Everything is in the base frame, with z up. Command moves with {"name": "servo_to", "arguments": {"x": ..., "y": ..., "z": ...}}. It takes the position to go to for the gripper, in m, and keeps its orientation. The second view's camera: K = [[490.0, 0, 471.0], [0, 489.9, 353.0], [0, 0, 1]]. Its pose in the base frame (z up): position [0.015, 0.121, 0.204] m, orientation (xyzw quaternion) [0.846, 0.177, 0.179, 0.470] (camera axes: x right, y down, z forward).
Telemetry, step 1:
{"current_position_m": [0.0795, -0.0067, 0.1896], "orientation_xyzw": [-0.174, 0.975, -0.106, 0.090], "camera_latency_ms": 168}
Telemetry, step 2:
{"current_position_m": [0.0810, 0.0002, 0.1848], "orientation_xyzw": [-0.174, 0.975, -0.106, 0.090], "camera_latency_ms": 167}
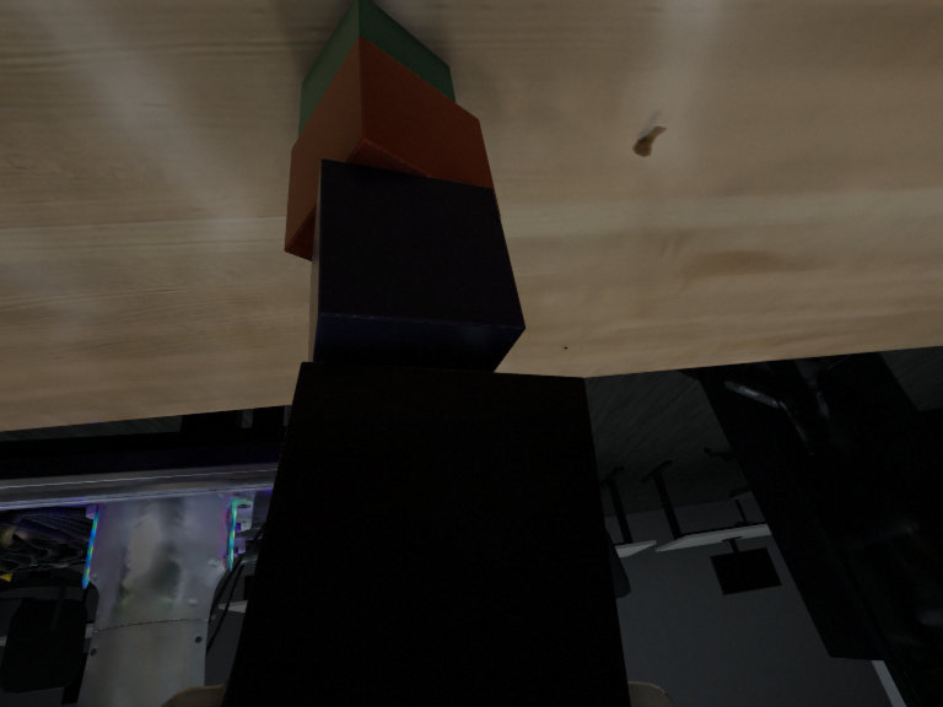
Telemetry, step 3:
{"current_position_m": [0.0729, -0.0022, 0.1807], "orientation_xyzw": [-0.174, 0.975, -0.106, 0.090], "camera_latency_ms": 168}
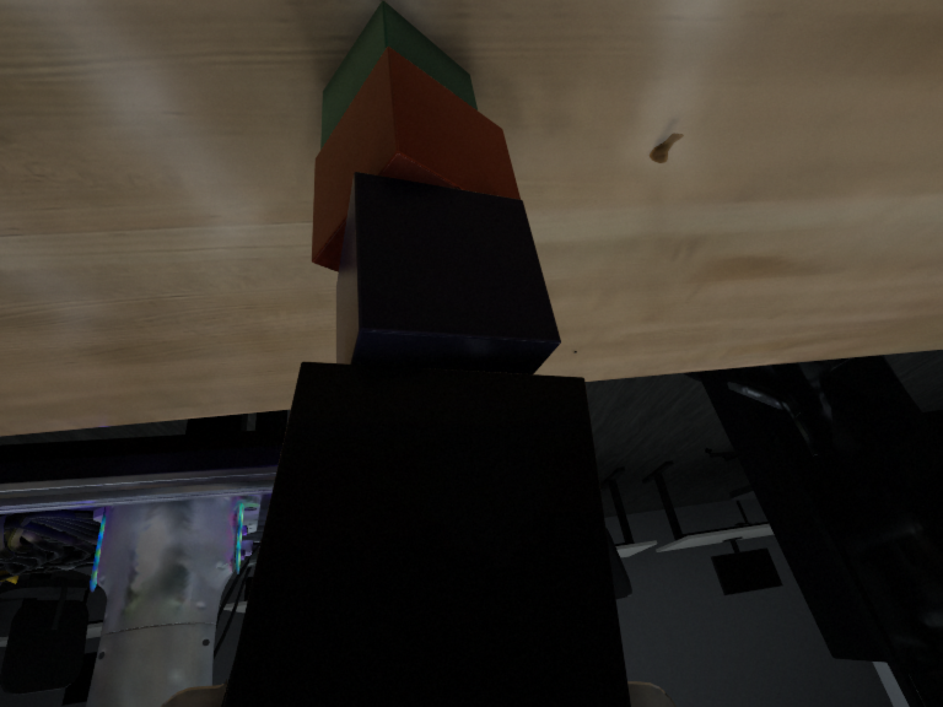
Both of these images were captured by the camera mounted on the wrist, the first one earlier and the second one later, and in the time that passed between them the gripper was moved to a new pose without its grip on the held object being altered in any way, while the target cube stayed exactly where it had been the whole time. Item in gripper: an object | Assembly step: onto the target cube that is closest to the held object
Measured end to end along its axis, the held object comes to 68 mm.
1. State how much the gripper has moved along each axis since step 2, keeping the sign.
[-0.0081, -0.0024, -0.0041]
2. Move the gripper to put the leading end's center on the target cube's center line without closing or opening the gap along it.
{"name": "servo_to", "arguments": {"x": 0.0677, "y": 0.0111, "z": 0.1807}}
